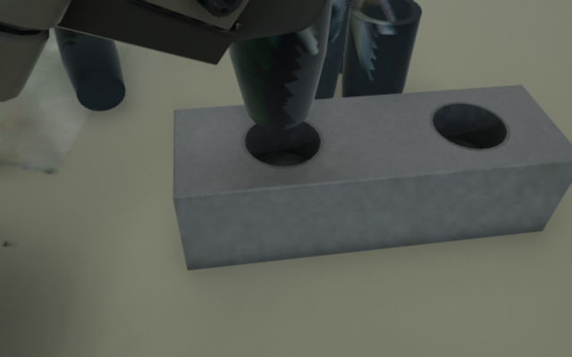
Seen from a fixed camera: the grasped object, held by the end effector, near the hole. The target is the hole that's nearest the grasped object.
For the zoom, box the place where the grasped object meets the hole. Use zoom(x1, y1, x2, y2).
zoom(120, 0, 370, 250)
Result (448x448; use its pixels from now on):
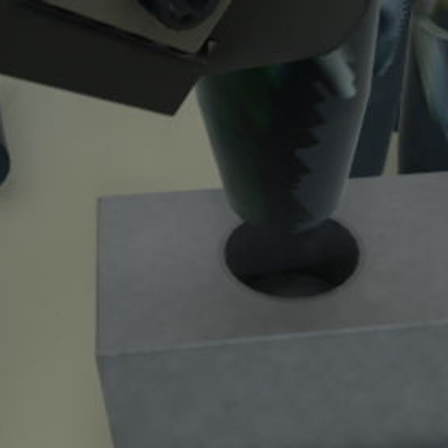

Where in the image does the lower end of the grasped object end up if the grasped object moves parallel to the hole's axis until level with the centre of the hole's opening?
[283, 246]

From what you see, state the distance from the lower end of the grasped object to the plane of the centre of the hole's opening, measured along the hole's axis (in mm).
13.0 mm

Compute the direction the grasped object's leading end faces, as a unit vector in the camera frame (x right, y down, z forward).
[0.00, 0.45, 0.90]

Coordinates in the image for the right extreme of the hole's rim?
[359, 252]

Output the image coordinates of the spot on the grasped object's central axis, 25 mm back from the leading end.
[282, 69]

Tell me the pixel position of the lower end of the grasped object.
[284, 181]

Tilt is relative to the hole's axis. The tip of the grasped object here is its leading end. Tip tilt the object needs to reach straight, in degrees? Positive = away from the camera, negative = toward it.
-18.8°

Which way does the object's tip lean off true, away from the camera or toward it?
Away

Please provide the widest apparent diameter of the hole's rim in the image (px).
136 px

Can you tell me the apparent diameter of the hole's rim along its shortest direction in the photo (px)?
88 px

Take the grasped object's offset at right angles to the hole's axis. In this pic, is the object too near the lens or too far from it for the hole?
Too far

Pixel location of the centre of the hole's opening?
[291, 251]

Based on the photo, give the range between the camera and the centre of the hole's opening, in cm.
14.7 cm
